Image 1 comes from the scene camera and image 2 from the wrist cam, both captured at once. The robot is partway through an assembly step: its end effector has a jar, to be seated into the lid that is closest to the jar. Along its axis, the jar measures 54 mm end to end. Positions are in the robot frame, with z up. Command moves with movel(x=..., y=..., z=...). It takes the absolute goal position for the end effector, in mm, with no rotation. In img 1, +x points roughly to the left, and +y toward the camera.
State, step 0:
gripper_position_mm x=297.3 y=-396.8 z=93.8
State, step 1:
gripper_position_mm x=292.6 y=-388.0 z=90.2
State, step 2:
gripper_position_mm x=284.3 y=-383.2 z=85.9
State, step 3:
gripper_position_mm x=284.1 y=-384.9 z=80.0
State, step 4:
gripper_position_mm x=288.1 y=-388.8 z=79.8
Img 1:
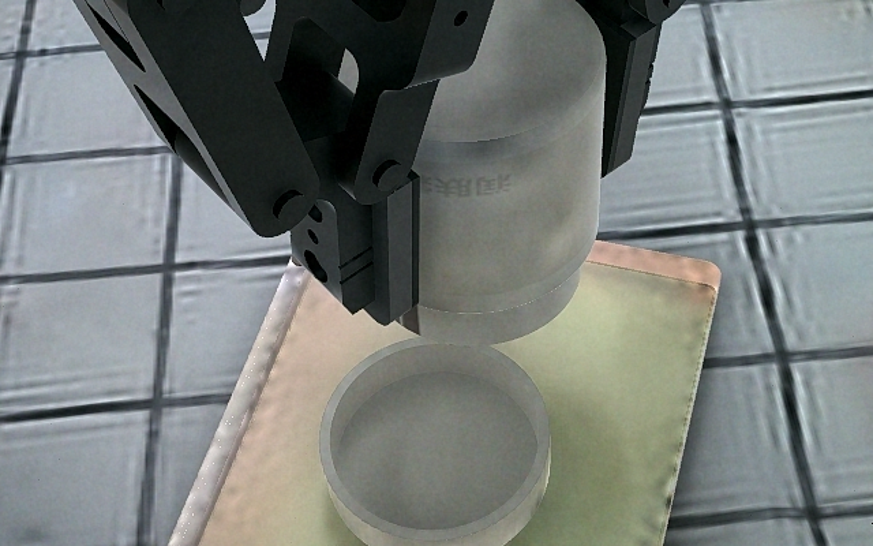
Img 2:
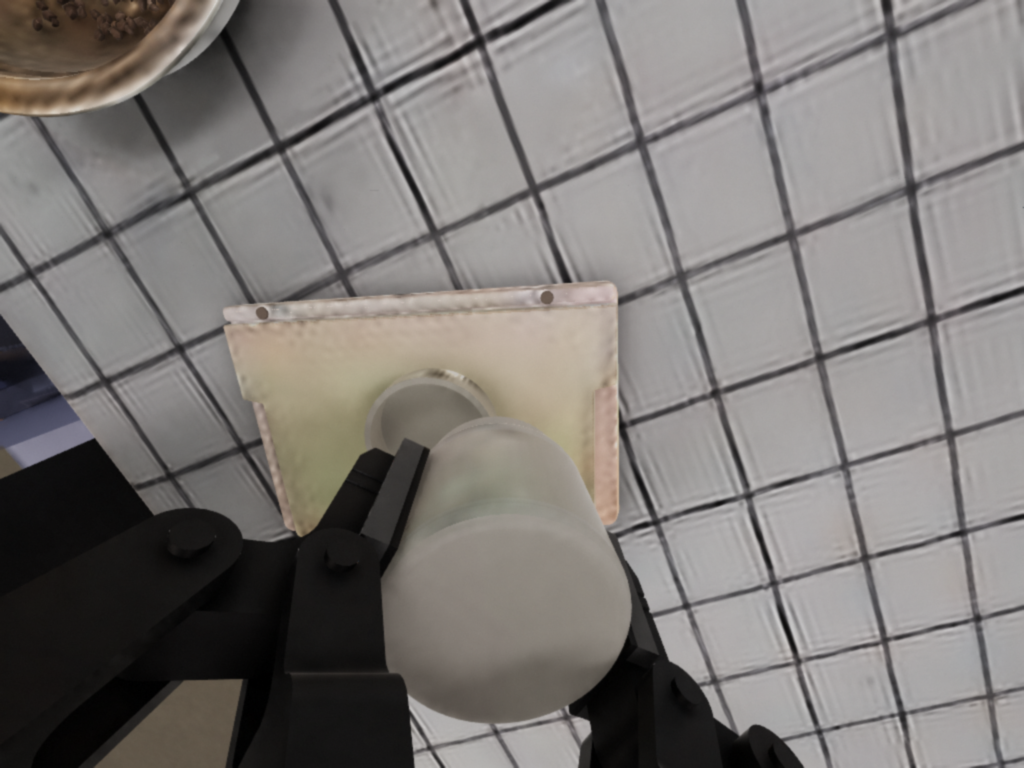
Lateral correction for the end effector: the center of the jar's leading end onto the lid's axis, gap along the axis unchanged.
movel(x=296.7, y=-364.9, z=79.8)

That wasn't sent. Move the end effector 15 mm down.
movel(x=288.1, y=-388.8, z=64.8)

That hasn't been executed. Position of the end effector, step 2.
x=284.3 y=-383.2 z=85.9

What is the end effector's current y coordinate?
-388.8 mm
